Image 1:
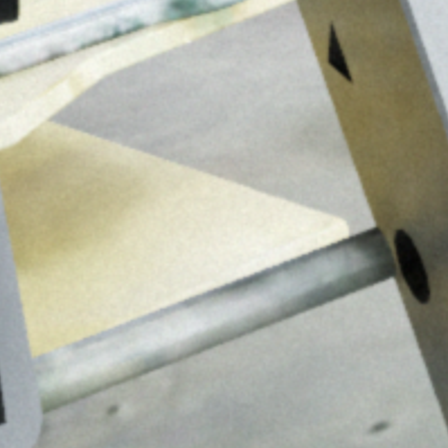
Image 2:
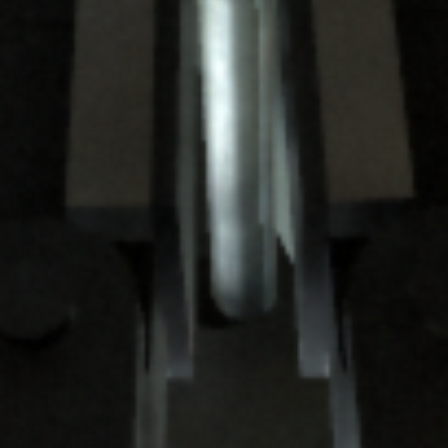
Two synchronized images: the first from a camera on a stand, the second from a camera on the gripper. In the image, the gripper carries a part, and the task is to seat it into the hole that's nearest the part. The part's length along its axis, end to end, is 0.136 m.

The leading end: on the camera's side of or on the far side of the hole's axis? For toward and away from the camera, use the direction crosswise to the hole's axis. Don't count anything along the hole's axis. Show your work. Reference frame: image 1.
Image 1: leading end at (384, 252), hole at (411, 266)
Image 2: leading end at (244, 294), hole at (217, 291)
Let g be the gap along the axis, d the offset away from image 1's camera, and s the offset downward in image 1
s ≈ -2.5 mm
In image 1 it looks 2.2 mm out along the axis: 0.96 g + 0.29 d = 2.2
In image 2 it looks 2.5 mm across the axis (right is positive): 0.94 d - 0.34 s = 2.5
Solving: g = 1.8 mm, d = 1.8 mm
Answer: far side

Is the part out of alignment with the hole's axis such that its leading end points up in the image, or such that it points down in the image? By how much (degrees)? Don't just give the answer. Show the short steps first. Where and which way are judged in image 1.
Leading end at (384, 252)
30 mm back along its center line: (118, 354)
If it were straight, that would be at (117, 350)
The difference has a component of 4.1 px down in the image
At about 9.84 px/mm, that's 4.1 / 9.84 = 0.4 mm
Its back end leans asin(0.4 / 30) = 1° that way, so its leading end points up in the image
Answer: up, 1°
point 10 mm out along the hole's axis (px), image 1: (324, 299)
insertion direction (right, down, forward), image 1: [0.91, -0.34, 0.23]
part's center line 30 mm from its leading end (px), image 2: (236, 64)
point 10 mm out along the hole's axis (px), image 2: (213, 223)
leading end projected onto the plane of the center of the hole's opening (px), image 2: (245, 305)
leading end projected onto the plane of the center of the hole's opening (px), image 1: (399, 246)
